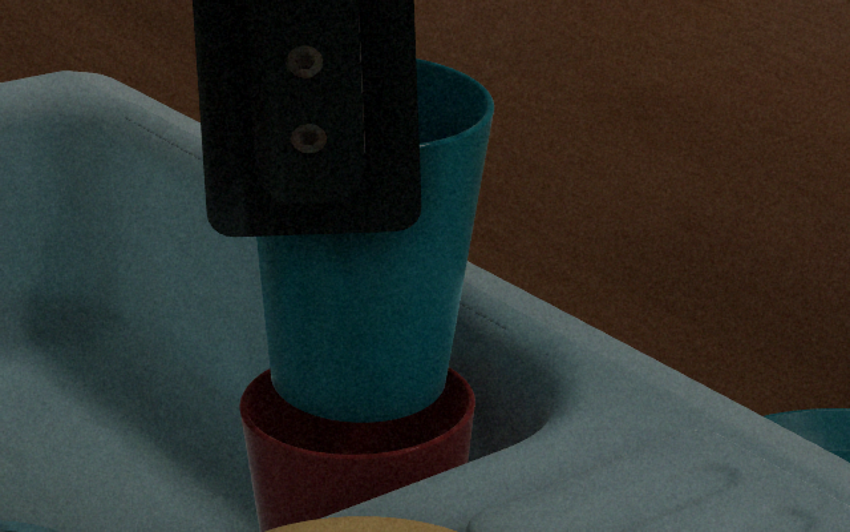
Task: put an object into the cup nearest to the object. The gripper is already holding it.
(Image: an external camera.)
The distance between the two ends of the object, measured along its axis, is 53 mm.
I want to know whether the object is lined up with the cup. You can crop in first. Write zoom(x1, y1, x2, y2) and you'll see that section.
zoom(180, 152, 560, 532)
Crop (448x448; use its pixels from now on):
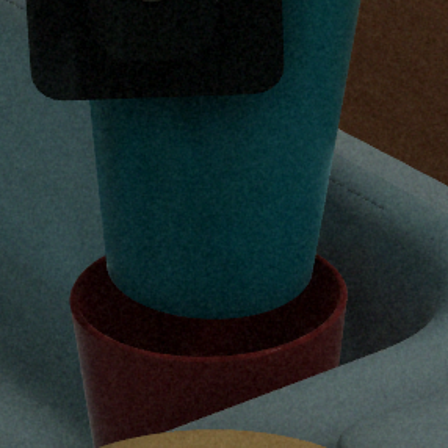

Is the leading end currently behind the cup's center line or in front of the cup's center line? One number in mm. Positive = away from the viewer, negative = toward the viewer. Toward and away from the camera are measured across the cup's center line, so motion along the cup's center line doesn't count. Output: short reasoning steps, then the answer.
Leading end at (209, 265), cup at (208, 291)
Gap along the axis ≈ 3.3 mm
Pushed straight in, it lands at (210, 285)
Its miss has a component of 6.2 px away from the viewer
Scale that way ≈ 3.09 px/mm
Offset = 6.2 / 3.09 = 2.0 mm
Answer: 2.0

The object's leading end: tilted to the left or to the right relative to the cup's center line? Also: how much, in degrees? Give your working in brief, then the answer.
Leading end at (209, 265)
20 mm back along its center line: (214, 147)
If it were straight, that would be at (207, 144)
The difference has a component of 6.7 px to the right
At about 6.82 px/mm, that's 6.7 / 6.82 = 1.0 mm
Its top leans asin(1.0 / 20) = 3° that way, so its leading end points to the left
Answer: 3° left

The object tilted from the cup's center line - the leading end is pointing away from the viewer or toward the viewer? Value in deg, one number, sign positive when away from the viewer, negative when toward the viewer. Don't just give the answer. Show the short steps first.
Leading end at (209, 265)
20 mm back along its center line: (214, 147)
If it were straight, that would be at (207, 144)
The difference has a component of 3.1 px toward the viewer
At about 2.79 px/mm, that's 3.1 / 2.79 = 1.1 mm
Its top leans asin(1.1 / 20) = 3° that way, so its leading end points away from the viewer
Answer: 3
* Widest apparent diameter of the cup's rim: 260 px
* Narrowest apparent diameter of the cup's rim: 121 px
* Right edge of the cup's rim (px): (339, 288)
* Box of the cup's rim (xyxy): [78, 234, 338, 355]
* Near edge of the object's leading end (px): (210, 320)
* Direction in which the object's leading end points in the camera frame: [-0.05, 0.89, 0.45]
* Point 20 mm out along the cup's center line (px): (206, 170)
